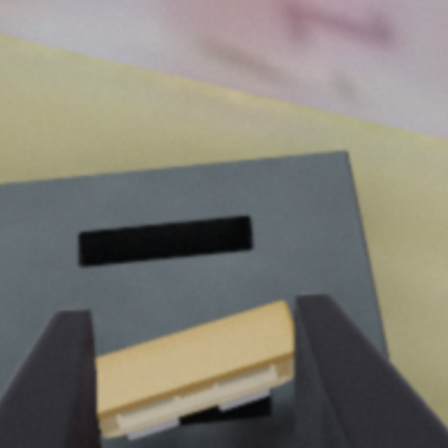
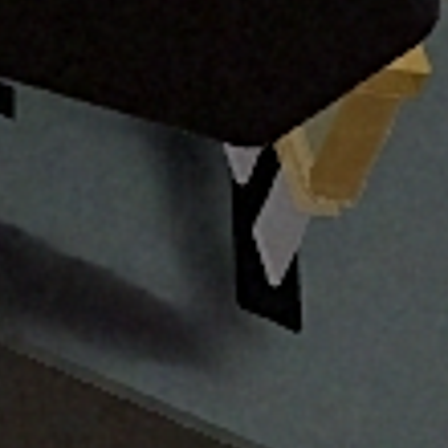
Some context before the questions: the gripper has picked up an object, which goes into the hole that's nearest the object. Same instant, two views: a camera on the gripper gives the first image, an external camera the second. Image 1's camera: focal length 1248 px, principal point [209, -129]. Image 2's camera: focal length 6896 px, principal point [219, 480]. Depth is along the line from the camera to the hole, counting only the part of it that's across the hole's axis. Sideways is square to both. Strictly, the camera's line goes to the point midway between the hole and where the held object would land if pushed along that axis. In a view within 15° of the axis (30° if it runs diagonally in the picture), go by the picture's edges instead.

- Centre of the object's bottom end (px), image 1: [199, 415]
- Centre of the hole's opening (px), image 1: [176, 403]
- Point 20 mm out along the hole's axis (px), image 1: [160, 295]
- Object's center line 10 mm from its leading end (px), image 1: [194, 384]
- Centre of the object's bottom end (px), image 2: [248, 207]
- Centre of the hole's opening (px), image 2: [264, 218]
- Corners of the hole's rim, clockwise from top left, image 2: [228, 106], [292, 135], [302, 335], [236, 305]
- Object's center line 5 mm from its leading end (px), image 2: [278, 141]
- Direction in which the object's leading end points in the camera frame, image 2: [-0.34, 0.73, 0.59]
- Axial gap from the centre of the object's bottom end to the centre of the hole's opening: 1.7 mm
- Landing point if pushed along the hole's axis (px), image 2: [234, 227]
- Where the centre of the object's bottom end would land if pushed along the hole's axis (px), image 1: [200, 423]
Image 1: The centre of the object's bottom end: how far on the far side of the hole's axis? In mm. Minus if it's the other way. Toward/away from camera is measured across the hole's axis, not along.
-2.3
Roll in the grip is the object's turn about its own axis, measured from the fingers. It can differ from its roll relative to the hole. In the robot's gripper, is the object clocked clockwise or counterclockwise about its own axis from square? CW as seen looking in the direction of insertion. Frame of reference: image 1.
Counterclockwise
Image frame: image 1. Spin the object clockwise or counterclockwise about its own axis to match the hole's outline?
Clockwise
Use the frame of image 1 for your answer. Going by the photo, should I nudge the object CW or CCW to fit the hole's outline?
Nudge it 11° CW.
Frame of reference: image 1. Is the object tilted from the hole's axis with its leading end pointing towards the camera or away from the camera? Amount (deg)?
11 degrees away
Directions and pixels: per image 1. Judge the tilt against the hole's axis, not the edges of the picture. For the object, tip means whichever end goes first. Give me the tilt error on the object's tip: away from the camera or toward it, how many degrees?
Away from the camera, 11°
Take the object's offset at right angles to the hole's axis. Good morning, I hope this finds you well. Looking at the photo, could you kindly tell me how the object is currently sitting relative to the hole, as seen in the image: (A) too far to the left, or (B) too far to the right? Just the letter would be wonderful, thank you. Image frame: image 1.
B
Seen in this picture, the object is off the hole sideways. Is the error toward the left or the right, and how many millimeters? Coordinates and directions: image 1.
Toward the right, 2.1 mm
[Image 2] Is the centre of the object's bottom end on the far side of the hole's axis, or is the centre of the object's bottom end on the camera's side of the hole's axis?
Camera's side
